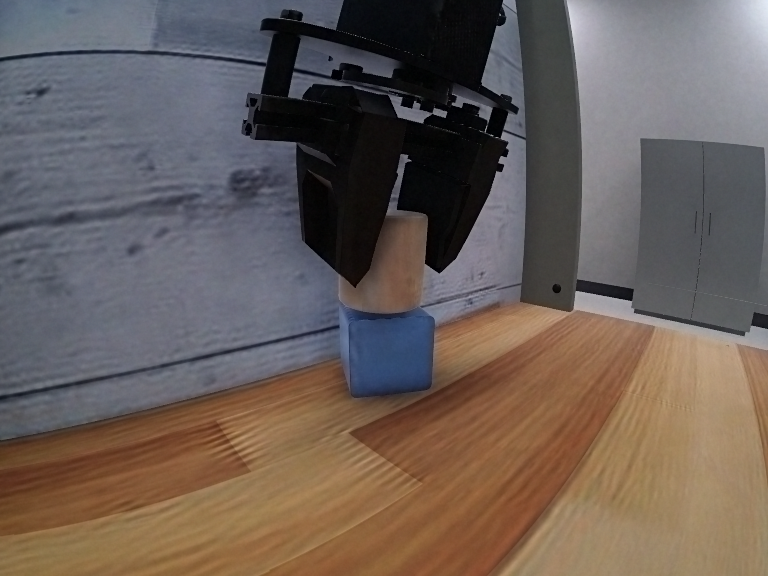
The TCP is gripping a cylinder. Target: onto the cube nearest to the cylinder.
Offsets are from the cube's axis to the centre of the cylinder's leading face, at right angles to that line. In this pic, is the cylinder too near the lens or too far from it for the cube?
Too near
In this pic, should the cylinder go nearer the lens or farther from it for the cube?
Farther
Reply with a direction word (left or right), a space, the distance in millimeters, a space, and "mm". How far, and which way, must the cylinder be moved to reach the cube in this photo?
right 1 mm
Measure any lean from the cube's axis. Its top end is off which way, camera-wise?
Toward the camera.
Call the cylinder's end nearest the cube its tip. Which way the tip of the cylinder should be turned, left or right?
It should be turned to the right.
